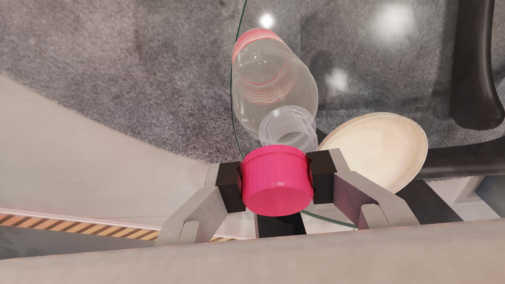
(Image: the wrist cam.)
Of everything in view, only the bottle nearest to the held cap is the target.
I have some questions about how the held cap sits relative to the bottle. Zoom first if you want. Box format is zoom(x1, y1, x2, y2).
zoom(170, 100, 330, 260)
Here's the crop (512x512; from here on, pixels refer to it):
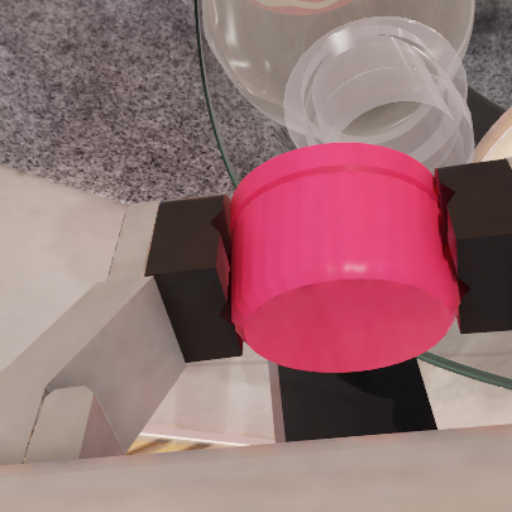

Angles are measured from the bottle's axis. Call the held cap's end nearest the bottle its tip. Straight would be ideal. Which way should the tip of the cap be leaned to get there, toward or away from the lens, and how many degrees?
Away from the lens, 15°

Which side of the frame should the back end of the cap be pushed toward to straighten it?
Right

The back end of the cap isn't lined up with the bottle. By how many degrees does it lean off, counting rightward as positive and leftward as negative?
-7°
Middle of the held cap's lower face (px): (334, 209)
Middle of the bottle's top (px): (396, 159)
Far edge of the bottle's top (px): (412, 217)
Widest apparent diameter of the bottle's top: 162 px
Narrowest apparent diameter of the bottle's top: 126 px
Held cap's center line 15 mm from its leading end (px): (343, 301)
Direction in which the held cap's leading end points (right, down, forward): [-0.02, -0.76, 0.65]
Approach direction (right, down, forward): [-0.07, -0.55, 0.83]
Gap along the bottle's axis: 10.0 mm
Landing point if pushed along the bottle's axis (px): (325, 169)
